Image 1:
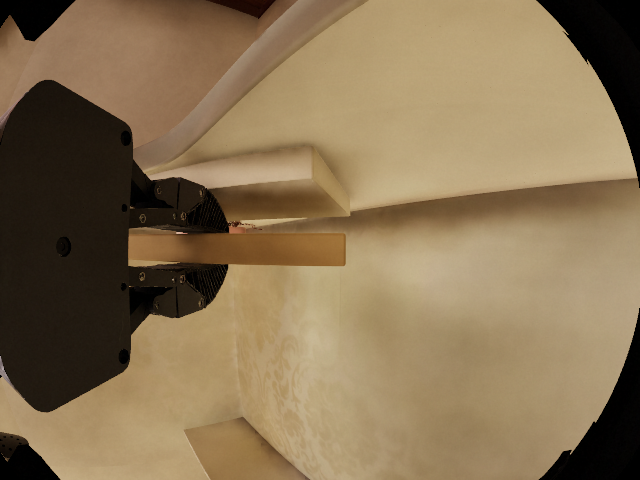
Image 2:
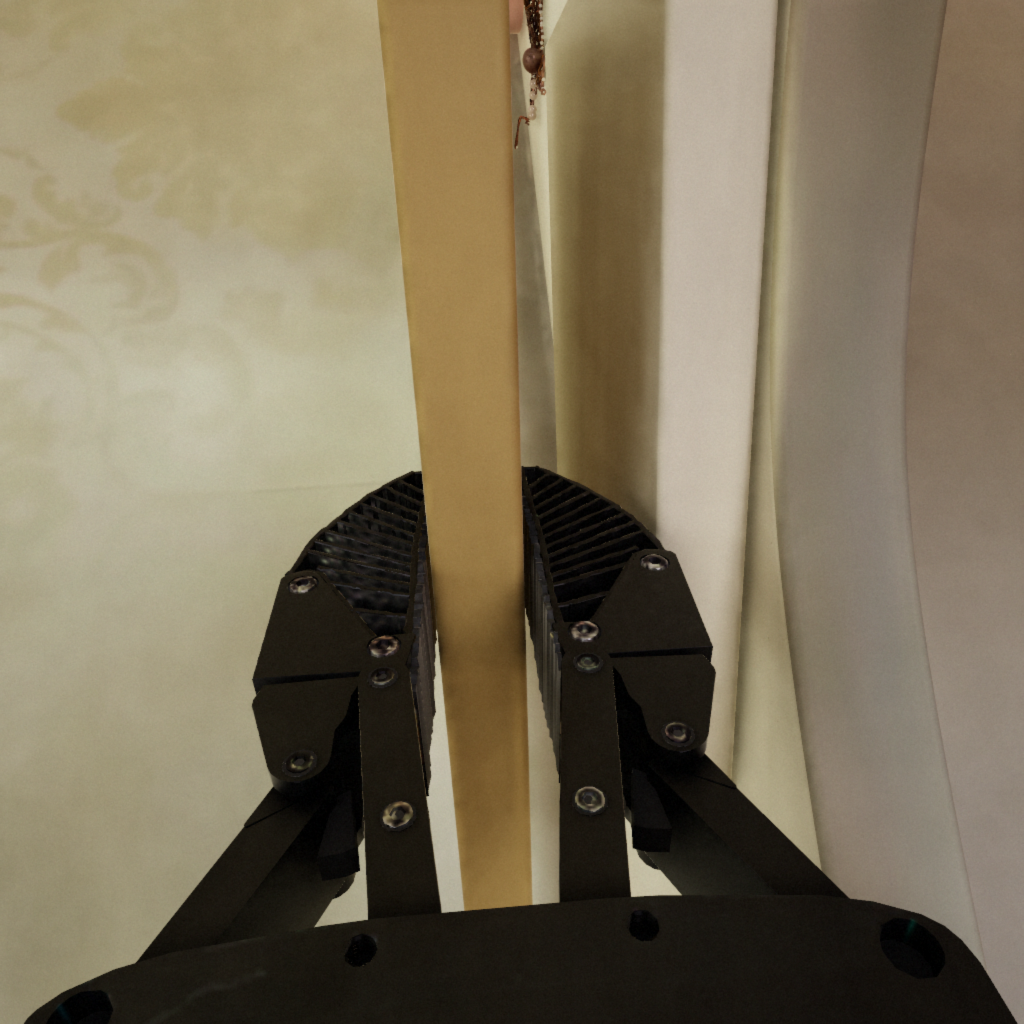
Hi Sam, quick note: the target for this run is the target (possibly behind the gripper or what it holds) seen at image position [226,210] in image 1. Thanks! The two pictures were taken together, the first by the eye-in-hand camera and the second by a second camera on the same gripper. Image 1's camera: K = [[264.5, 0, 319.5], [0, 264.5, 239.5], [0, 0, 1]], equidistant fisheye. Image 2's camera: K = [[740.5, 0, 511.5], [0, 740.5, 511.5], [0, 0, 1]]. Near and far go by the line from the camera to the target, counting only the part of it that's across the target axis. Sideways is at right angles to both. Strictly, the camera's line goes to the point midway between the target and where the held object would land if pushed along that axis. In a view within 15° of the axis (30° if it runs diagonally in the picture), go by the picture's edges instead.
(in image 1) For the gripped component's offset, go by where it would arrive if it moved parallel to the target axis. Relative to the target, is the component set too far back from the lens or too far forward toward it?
Too far forward toward the lens, 16 mm.
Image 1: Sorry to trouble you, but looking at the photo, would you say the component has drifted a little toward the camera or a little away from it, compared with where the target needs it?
toward
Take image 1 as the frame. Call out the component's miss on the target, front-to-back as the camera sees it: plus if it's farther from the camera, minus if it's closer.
-16 mm
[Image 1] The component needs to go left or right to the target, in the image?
Left
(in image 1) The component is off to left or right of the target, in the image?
Right
